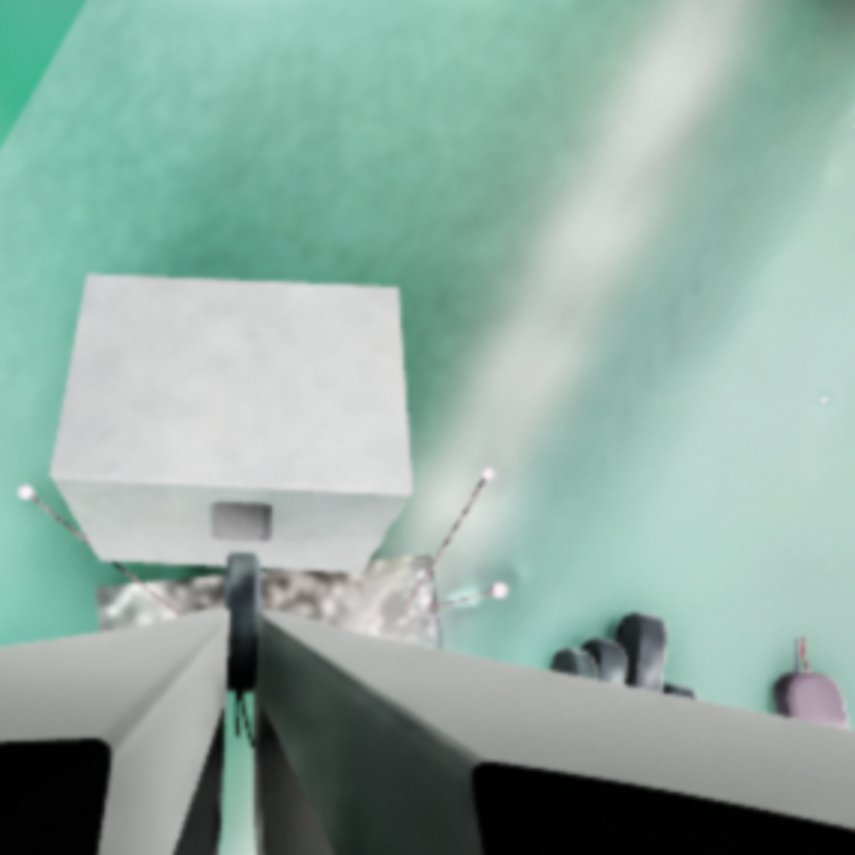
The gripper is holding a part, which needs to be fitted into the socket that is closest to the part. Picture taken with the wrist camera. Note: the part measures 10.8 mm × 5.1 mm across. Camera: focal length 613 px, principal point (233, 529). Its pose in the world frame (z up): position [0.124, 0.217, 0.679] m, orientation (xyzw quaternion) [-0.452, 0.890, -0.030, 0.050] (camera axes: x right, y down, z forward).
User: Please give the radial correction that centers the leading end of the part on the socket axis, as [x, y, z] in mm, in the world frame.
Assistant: [-0.1, 0.8, -1.8]
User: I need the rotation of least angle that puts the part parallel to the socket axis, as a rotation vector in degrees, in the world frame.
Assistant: [-13, -15, -2]
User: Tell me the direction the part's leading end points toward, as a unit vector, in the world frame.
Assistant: [0.65, -0.46, -0.61]
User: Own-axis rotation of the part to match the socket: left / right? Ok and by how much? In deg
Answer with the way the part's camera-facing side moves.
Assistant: 0 deg
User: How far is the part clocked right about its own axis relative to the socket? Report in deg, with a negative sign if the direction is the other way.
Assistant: 0
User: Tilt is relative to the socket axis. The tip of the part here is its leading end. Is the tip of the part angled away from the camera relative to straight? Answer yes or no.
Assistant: yes
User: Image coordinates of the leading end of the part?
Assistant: (243, 561)
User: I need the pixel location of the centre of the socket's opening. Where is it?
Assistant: (242, 523)
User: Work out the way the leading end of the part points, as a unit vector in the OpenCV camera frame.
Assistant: [0.03, -0.73, 0.68]
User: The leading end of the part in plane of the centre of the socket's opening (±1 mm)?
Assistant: No
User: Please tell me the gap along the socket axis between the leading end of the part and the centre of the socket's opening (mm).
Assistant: 7.3 mm
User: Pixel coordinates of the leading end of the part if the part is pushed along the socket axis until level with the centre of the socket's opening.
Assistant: (245, 518)
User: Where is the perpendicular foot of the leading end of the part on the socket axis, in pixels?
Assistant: (240, 565)
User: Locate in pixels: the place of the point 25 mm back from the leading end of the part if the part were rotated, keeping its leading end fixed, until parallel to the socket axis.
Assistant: (235, 727)
